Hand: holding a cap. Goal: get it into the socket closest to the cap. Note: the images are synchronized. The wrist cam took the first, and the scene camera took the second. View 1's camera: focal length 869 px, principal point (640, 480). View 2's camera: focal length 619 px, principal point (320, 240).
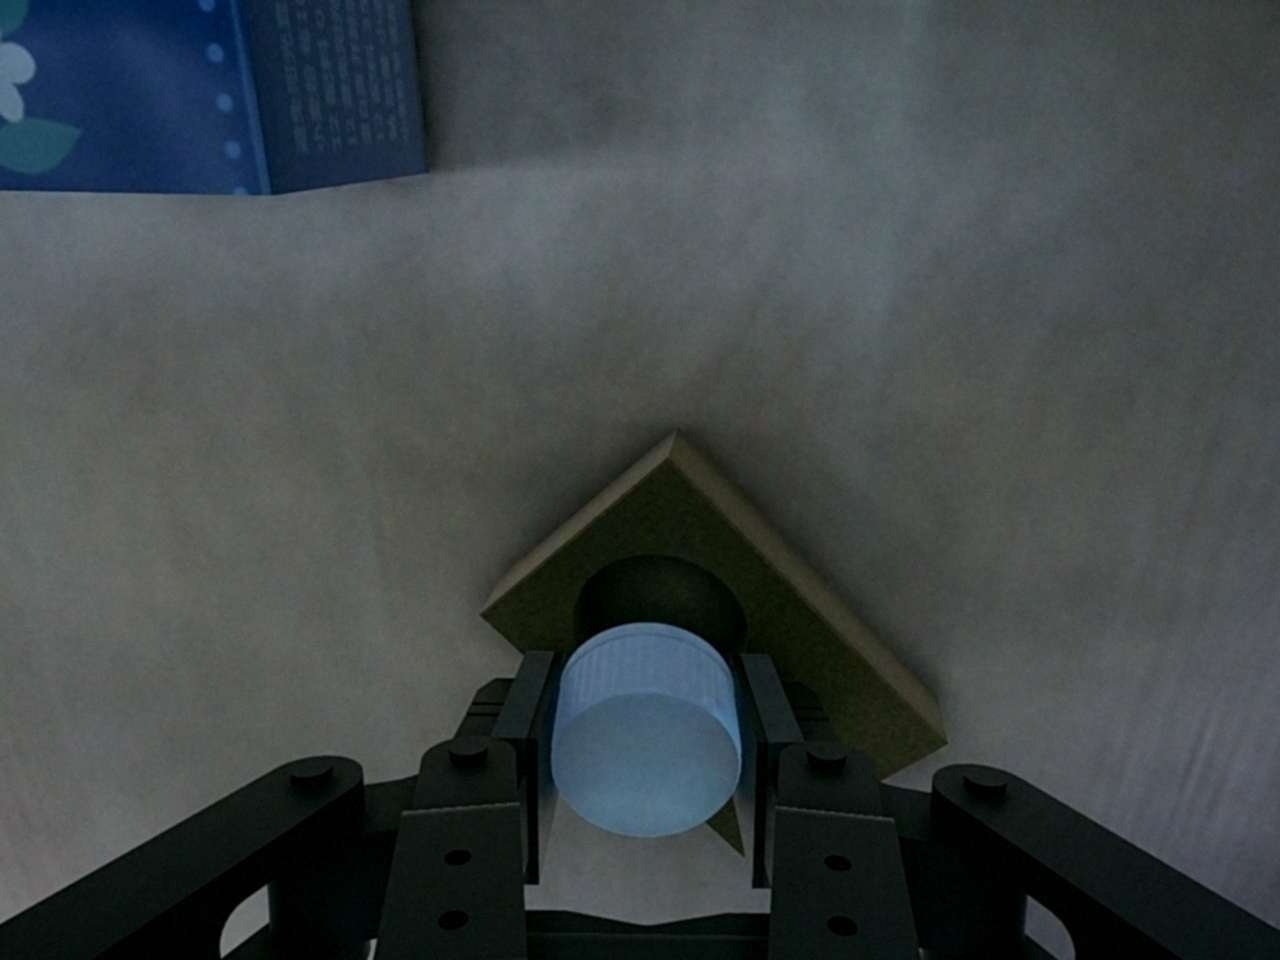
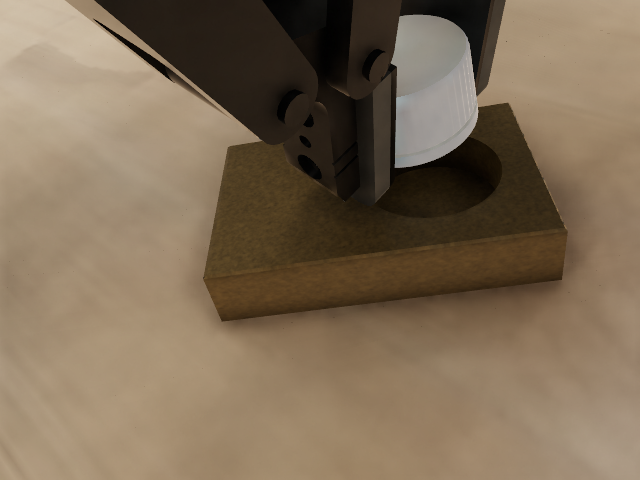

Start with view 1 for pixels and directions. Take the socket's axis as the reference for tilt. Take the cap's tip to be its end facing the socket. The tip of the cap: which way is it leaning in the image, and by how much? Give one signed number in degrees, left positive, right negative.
8°
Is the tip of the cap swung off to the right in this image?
No.
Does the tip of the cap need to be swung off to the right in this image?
Yes.
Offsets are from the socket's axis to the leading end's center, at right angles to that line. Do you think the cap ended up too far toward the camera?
No
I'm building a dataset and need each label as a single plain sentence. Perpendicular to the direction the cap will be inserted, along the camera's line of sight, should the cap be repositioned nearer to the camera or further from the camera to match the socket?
It should be repositioned nearer to the camera.
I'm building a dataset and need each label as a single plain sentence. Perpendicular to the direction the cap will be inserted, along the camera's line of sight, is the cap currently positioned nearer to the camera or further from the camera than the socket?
It is positioned further from the camera.
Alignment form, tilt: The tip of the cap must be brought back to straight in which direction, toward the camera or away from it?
The tip must be brought back 2° toward the camera.
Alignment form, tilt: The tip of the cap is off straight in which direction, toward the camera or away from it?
The tip is off straight by 2° away from the camera.
